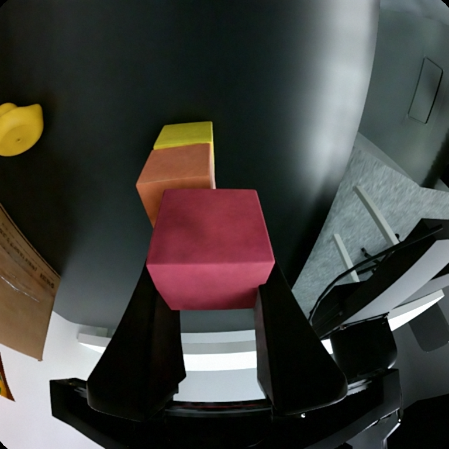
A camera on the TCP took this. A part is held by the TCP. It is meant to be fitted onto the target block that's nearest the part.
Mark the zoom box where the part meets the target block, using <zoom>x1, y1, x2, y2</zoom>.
<zoom>0, 70, 270, 340</zoom>
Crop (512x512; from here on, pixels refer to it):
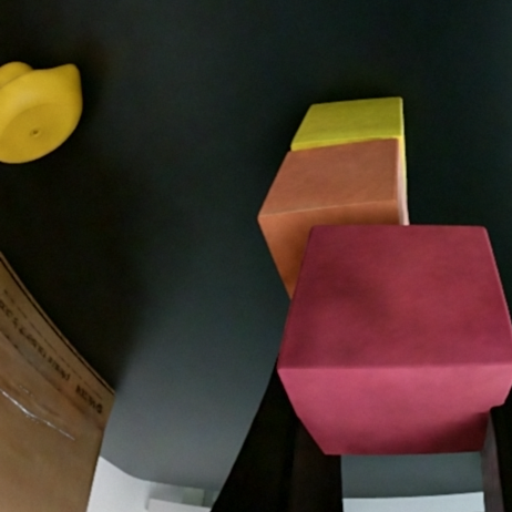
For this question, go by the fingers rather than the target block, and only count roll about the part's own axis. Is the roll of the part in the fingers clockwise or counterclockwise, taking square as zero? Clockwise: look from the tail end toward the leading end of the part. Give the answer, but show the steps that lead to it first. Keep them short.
Across its leading end, its midline runs from (320,282) to (474,283)
Square in the fingers, that would run from (321,289) to (475,277)
So it's rolled about 7° clockwise
Answer: Clockwise
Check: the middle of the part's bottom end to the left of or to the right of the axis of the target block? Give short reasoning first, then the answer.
Leading end at (397,283), target block at (338,263)
Gap along the axis ≈ 11.1 mm
Pushed straight on, it lands at (397,251)
Its miss has a component of 57.7 px right
Scale that way ≈ 3.92 px/mm
Offset = 57.7 / 3.92 = 14.7 mm
Answer: Right
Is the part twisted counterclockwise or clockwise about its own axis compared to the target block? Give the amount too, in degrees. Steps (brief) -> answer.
Across its leading end, its midline runs from (320,282) to (474,283)
Matched to the target block, that would run from (321,289) to (475,277)
So it's rolled about 7° clockwise
Answer: 7° clockwise
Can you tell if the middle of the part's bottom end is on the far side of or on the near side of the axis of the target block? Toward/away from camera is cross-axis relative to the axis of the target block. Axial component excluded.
Near side
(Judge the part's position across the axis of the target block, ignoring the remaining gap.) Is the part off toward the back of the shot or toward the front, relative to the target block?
Toward the front
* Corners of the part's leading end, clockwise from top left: (310,223), (486,224), (465,329), (328,329)
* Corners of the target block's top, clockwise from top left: (254,217), (398,199), (411,303), (295,313)
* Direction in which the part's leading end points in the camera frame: [-0.05, -0.72, 0.69]
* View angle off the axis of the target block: 43°
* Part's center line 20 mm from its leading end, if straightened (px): (398,354)
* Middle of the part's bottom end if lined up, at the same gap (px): (334,295)
